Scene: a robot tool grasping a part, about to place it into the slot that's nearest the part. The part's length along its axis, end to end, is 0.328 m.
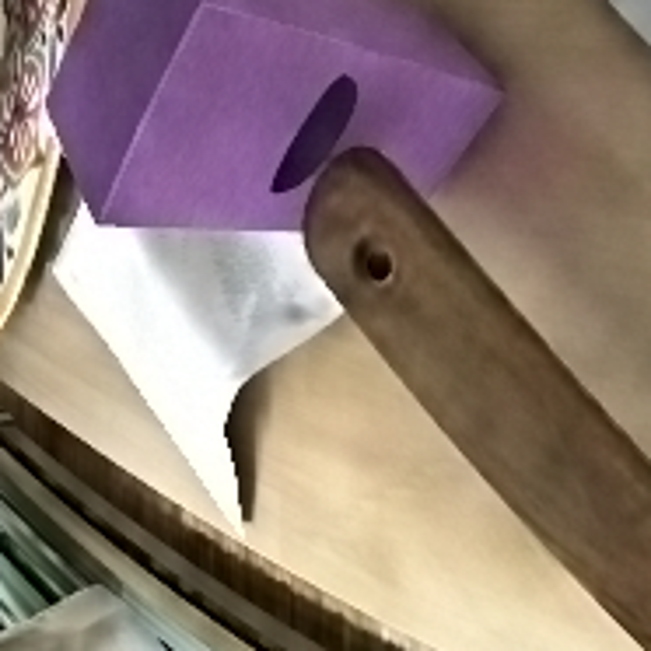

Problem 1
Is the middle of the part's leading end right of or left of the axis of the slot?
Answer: Left

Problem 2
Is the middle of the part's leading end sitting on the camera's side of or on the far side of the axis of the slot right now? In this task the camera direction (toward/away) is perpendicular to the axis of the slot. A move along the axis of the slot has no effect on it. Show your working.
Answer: Leading end at (332, 182), slot at (317, 137)
Gap along the axis ≈ 8.3 mm
Pushed straight in, it lands at (313, 157)
Its miss has a component of 12.8 px away from the camera
Scale that way ≈ 3.06 px/mm
Offset = 12.8 / 3.06 = 4.2 mm
=> Far side

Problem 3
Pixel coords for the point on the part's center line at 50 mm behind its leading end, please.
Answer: (480, 364)

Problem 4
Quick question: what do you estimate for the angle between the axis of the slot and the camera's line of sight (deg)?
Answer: 51 degrees

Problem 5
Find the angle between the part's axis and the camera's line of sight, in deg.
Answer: 53 degrees
